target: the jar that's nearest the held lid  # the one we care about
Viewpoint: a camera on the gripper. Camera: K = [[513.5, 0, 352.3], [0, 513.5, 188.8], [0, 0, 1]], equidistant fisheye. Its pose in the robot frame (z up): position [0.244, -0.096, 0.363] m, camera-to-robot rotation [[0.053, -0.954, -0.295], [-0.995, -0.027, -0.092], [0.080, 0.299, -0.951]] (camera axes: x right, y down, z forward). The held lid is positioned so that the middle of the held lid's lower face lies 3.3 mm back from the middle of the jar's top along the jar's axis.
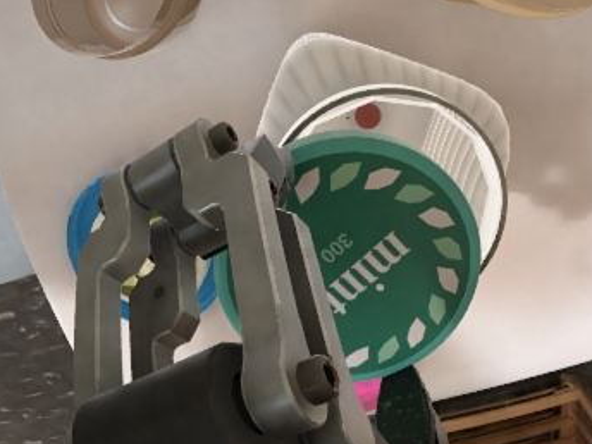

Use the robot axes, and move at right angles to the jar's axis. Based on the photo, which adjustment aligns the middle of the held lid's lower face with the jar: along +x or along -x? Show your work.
Move right ≈ 17.5 mm, along [0.31, -0.95, 0.00]
Move to the far side ≈ -9.8 mm, along [-0.95, -0.31, 0.00]
x: 17.5 × 0.31 + -9.8 × -0.95 = 14.7 mm
So: +x
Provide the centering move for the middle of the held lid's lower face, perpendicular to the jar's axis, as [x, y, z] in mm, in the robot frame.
[14.7, -13.6, 0.0]
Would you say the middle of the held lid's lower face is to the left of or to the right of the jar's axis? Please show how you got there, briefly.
Leading end at [347, 258], jar at [388, 215]
Gap along the axis ≈ 3.3 mm
Pushed straight on, it lands at [346, 254]
Its miss has a component of 51.2 px left
Scale that way ≈ 2.94 px/mm
Offset = 51.2 / 2.94 = 17.4 mm
So: left
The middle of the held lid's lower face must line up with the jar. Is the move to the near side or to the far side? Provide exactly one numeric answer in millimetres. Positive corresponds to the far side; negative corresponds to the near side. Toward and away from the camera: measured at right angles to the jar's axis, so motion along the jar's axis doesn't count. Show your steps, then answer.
Leading end at [347, 258], jar at [388, 215]
Gap along the axis ≈ 3.3 mm
Pushed straight on, it lands at [346, 254]
Its miss has a component of 26.4 px to the far side
Scale that way ≈ 2.69 px/mm
Offset = 26.4 / 2.69 = 9.8 mm
So: -9.8
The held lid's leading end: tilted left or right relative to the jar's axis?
left
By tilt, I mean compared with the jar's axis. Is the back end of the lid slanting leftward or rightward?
It slants rightward.
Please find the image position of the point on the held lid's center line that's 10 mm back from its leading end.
[350, 270]
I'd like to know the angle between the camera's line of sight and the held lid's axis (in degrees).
24°
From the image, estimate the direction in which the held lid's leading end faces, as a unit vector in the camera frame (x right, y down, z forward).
[-0.10, -0.27, 0.96]
